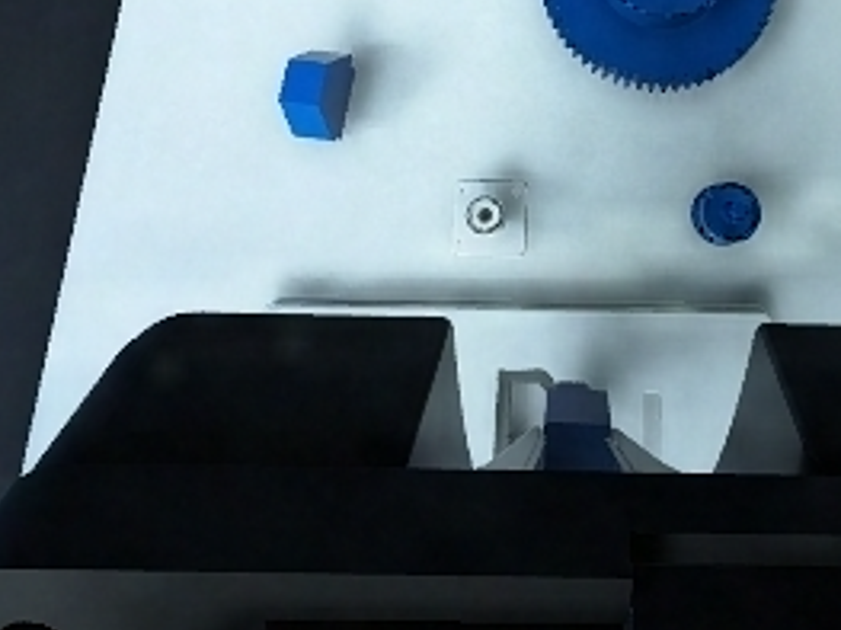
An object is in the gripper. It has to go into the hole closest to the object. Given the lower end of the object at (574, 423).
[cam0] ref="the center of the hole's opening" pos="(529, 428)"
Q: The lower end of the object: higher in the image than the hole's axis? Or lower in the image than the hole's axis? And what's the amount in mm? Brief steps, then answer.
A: Leading end at (574, 423), hole at (529, 428)
Gap along the axis ≈ 8.5 mm
Pushed straight in, it lands at (573, 414)
Its miss has a component of 13.2 px toward the top of the picture
Scale that way ≈ 5.08 px/mm
Offset = 13.2 / 5.08 = 2.6 mm
So: higher, 2.6 mm

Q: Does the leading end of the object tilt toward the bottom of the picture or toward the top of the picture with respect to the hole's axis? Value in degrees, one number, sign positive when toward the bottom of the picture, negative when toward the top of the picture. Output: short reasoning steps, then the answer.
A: Leading end at (574, 423)
10 mm back along its center line: (574, 444)
If it were straight, that would be at (574, 434)
The difference has a component of 10.2 px toward the bottom of the picture
At about 5.7 px/mm, that's 10.2 / 5.7 = 1.8 mm
Its rear end leans asin(1.8 / 10) = 10° that way, so its leading end points toward the top of the picture
So: -10

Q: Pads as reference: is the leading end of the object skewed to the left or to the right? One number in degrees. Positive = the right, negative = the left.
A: 0

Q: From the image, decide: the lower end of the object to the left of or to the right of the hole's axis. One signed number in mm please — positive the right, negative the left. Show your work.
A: Leading end at (574, 423), hole at (529, 428)
Gap along the axis ≈ 8.5 mm
Pushed straight in, it lands at (573, 414)
Its miss has a component of 44.3 px to the right
Scale that way ≈ 4.55 px/mm
Offset = 44.3 / 4.55 = 9.7 mm
So: 9.7
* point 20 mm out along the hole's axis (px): (524, 451)
